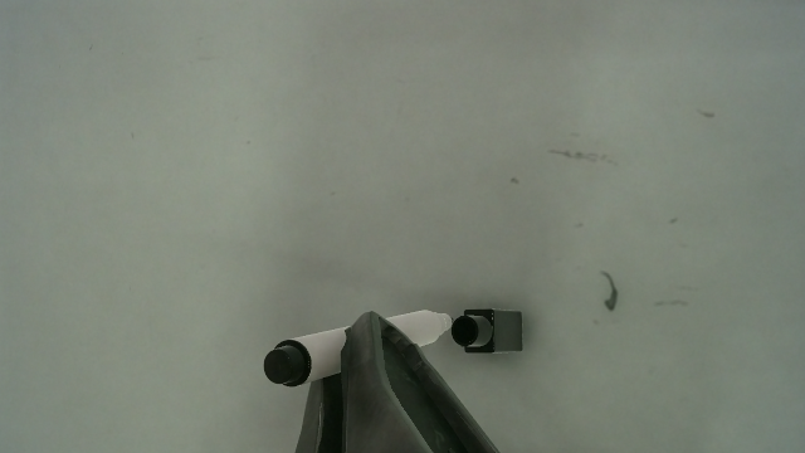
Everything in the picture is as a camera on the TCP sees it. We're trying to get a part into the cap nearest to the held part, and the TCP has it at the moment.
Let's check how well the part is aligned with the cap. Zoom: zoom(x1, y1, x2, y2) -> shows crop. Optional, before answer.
zoom(380, 260, 510, 390)
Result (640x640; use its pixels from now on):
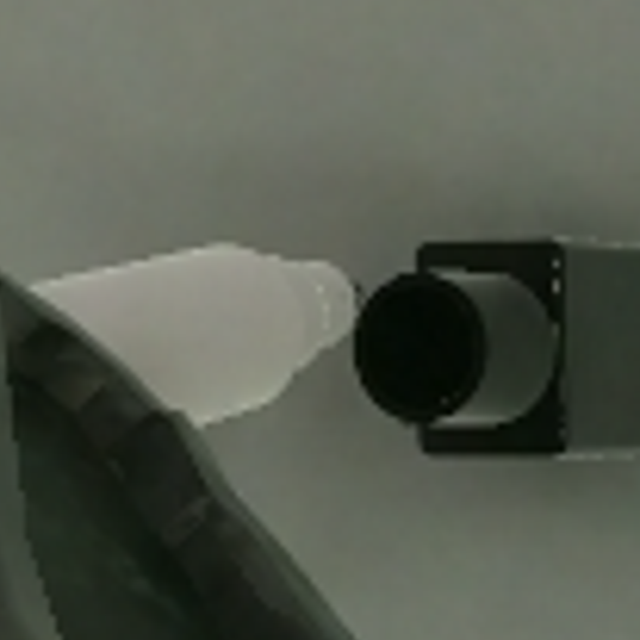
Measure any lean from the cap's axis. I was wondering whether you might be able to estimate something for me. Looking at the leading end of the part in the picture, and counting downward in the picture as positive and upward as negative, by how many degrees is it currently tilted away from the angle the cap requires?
-6°
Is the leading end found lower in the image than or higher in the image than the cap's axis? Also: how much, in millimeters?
3.1 mm higher
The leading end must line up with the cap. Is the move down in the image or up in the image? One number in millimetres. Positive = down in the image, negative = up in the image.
3.1
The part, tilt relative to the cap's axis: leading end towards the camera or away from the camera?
away
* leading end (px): [351, 294]
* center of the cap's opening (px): [418, 347]
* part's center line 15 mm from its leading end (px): [251, 321]
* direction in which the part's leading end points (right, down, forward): [0.43, 0.01, 0.90]
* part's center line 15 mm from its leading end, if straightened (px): [229, 290]
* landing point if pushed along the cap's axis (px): [416, 296]
